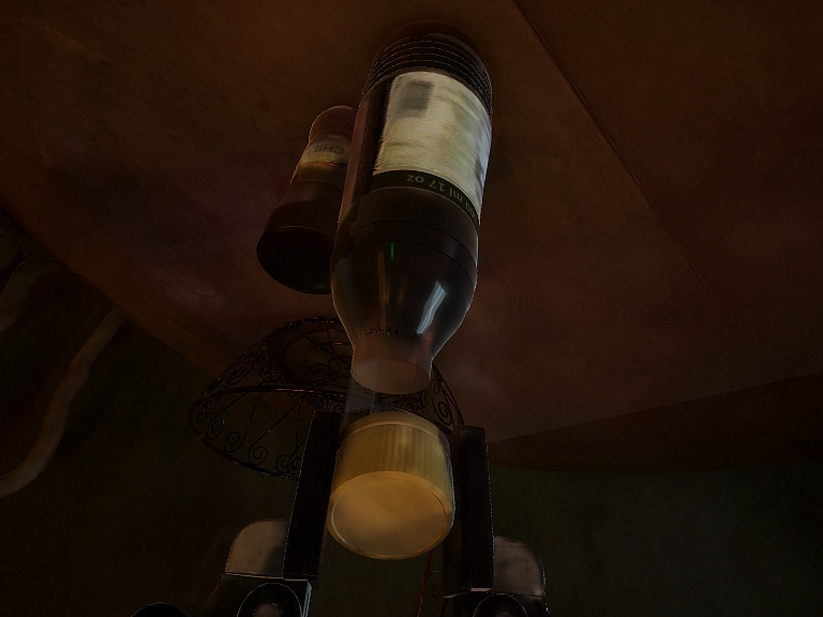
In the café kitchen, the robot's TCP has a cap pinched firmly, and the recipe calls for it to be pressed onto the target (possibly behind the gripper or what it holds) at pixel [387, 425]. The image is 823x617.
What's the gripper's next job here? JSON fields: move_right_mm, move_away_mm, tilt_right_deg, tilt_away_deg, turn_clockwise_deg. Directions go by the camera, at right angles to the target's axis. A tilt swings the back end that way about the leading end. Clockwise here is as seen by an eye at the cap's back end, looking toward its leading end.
{"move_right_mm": -2.6, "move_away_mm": -0.1, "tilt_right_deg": -2, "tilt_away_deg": 27, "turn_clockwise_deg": 0}
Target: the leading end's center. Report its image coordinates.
(392, 457)
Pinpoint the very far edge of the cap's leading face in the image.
(388, 498)
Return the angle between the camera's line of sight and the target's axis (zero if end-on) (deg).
69°
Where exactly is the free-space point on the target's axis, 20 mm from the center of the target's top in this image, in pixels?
(378, 497)
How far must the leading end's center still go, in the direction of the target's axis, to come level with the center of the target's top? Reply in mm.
9 mm
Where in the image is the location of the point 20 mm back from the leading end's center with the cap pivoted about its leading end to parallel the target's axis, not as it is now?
(384, 536)
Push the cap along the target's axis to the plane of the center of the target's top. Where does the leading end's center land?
(396, 426)
